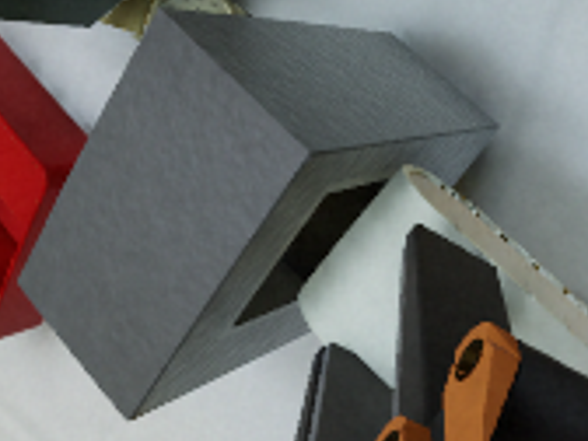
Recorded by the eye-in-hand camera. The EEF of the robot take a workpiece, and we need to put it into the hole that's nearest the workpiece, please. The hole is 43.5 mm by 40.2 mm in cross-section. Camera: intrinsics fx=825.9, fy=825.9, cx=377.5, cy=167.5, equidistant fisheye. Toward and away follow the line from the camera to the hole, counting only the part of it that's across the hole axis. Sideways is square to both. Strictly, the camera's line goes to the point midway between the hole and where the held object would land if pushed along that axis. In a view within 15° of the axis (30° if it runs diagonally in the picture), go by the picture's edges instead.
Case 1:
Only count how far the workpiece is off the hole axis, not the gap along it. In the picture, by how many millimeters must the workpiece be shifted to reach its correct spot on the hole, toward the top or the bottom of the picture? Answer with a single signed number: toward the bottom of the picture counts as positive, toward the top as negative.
+10.5 mm
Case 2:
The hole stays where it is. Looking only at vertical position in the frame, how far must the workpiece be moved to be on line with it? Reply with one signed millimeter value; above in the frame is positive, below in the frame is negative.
-10.5 mm
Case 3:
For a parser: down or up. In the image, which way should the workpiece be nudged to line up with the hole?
down
